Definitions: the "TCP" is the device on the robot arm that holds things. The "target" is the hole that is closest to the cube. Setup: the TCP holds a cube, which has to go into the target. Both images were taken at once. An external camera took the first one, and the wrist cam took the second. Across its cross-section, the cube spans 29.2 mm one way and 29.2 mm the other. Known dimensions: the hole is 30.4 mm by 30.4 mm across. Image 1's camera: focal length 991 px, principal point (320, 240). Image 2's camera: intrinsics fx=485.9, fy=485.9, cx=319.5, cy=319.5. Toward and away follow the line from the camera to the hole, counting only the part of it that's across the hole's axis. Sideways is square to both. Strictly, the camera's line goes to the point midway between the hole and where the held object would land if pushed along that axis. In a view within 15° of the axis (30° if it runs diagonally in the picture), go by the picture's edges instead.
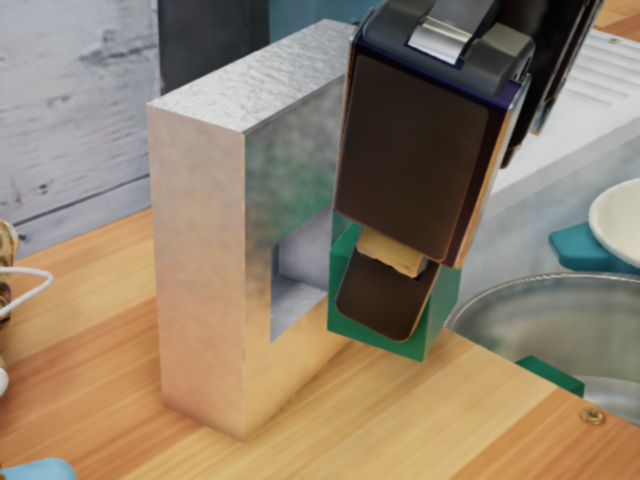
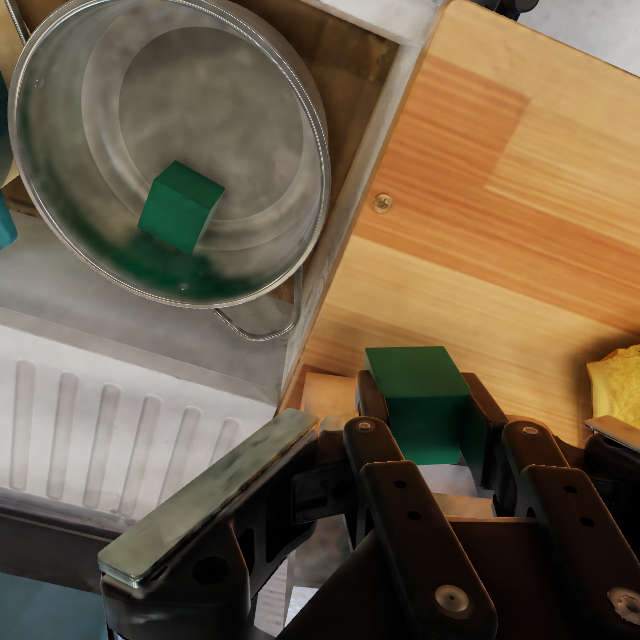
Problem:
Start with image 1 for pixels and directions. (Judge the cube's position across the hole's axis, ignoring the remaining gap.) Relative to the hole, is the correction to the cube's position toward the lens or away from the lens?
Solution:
Toward the lens
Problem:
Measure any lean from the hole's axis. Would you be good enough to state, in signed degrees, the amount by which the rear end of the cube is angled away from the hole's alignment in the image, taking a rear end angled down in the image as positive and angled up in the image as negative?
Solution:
-1.6°
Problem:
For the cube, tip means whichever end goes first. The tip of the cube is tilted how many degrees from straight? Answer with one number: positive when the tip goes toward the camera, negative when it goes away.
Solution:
+6.3°
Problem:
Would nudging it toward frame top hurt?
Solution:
Yes
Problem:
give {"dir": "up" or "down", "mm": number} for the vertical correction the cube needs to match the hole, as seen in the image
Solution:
{"dir": "down", "mm": 6.7}
